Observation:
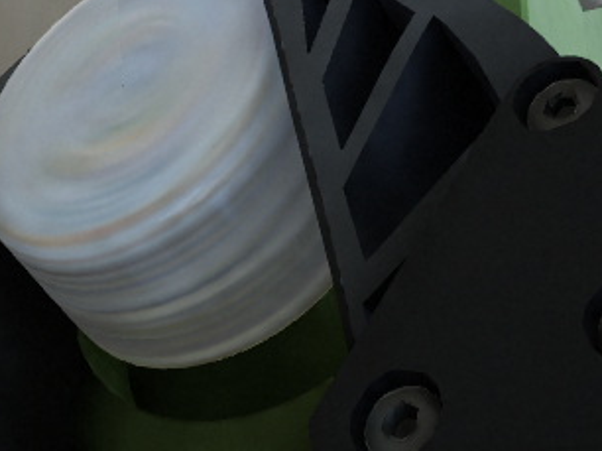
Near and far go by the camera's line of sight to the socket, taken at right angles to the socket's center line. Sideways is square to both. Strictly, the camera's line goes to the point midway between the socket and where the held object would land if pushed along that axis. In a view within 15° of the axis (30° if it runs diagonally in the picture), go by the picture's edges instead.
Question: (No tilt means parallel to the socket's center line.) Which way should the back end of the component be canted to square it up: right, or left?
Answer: It should be canted right.
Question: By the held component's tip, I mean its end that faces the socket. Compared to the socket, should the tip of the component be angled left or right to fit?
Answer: Left.
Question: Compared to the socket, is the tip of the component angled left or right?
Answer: Right.
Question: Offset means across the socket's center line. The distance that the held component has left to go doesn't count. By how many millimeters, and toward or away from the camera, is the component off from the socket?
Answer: 2.5 mm away from the camera.
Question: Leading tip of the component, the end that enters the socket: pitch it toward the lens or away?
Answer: Away
